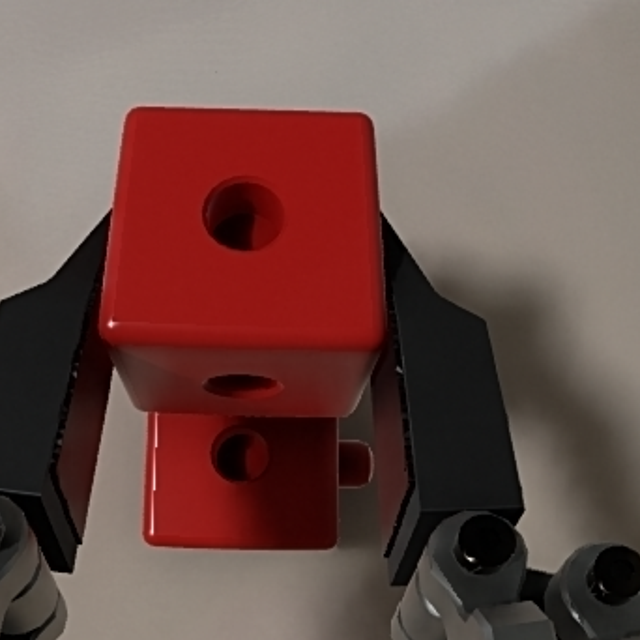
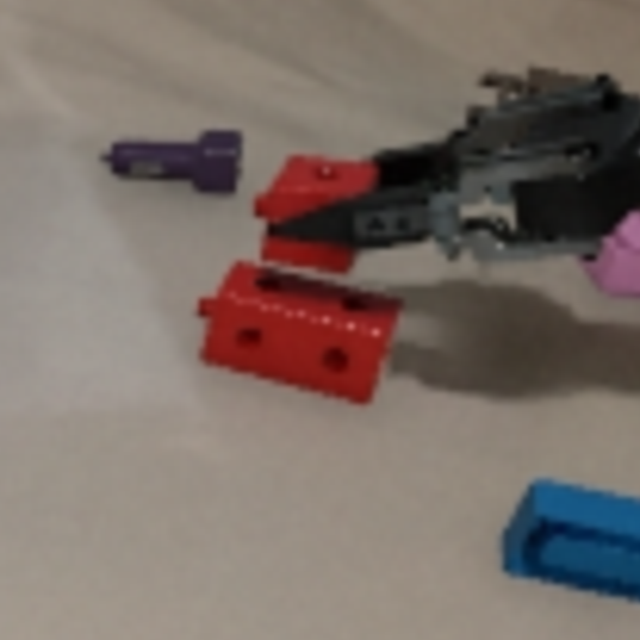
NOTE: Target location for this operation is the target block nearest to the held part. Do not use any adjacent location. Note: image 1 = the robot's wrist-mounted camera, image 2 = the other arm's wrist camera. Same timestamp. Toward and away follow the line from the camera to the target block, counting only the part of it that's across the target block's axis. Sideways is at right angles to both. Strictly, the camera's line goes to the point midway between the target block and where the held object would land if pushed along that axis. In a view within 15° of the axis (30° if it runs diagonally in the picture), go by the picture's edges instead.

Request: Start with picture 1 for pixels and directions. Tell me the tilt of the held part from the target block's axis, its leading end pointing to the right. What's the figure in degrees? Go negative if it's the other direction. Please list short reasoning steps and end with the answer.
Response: Leading end at (245, 317)
30 mm back along its center line: (245, 231)
If it were straight, that would be at (246, 252)
The difference has a component of 0.5 px to the left
At about 7.66 px/mm, that's 0.5 / 7.66 = 0.1 mm
Its top leans asin(0.1 / 30) = 0° that way
=> 0
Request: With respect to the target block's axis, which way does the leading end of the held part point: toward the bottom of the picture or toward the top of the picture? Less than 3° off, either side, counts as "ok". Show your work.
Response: Leading end at (245, 317)
30 mm back along its center line: (245, 231)
If it were straight, that would be at (246, 252)
The difference has a component of 21.7 px toward the top of the picture
At about 7.1 px/mm, that's 21.7 / 7.1 = 3.1 mm
Its top leans asin(3.1 / 30) = 6° that way, so its leading end points toward the bottom of the picture
=> down
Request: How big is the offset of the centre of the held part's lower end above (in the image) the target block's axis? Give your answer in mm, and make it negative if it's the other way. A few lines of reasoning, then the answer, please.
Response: Leading end at (245, 317), target block at (245, 359)
Gap along the axis ≈ 18.0 mm
Pushed straight on, it lands at (245, 343)
Its miss has a component of 15.9 px toward the top of the picture
Scale that way ≈ 5.2 px/mm
Offset = 15.9 / 5.2 = 3.1 mm
=> 3.1
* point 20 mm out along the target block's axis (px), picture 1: (245, 331)
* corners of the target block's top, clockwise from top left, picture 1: (166, 188), (333, 193), (338, 546), (145, 542)
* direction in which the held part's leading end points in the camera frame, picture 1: [-0.03, 0.57, 0.82]
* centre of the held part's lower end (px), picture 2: (313, 253)
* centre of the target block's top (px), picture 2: (310, 293)
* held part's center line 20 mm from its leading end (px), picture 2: (320, 208)
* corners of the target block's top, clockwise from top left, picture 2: (237, 257), (405, 298), (389, 332), (216, 289)
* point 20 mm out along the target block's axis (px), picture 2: (322, 250)
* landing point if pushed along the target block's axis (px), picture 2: (302, 292)
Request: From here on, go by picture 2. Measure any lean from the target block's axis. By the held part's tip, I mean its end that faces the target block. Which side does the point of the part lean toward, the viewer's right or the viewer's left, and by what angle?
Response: The viewer's right, 6°
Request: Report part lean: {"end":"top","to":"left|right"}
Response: {"end":"top","to":"left"}
